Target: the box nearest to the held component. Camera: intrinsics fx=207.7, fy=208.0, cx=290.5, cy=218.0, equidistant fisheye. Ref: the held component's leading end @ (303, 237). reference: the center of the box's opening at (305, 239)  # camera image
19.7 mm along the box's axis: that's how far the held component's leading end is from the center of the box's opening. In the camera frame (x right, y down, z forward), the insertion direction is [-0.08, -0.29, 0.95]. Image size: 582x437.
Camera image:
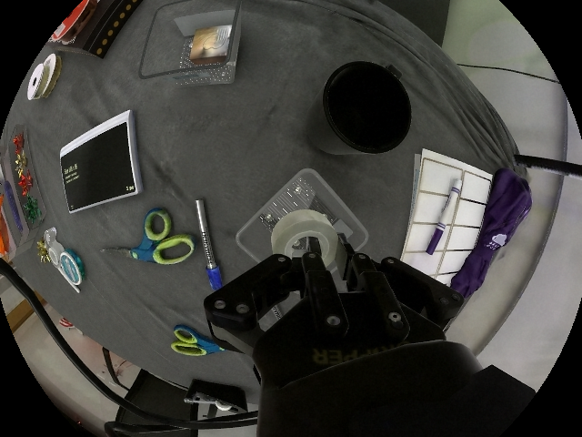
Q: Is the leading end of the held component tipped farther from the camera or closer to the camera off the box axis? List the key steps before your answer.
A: If it were straight, the held component would be seen about 24° from end-on
It's seen about 34° from end-on
Its tail end leans 34 - 24 = 10° farther from the camera, so its leading end points closer to the camera
Answer: closer
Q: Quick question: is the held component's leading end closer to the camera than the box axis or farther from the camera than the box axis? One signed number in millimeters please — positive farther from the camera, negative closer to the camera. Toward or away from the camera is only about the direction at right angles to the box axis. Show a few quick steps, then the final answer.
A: Leading end at (303, 237), box at (305, 239)
Gap along the axis ≈ 19.7 mm
Pushed straight in, it lands at (301, 229)
Its miss has a component of 10.8 px closer to the camera
Scale that way ≈ 0.98 px/mm
Offset = 10.8 / 0.98 = 11.0 mm
Answer: -11.0
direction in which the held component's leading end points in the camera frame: [-0.14, -0.45, 0.88]
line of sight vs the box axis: 24°
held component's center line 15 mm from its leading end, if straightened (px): (306, 244)
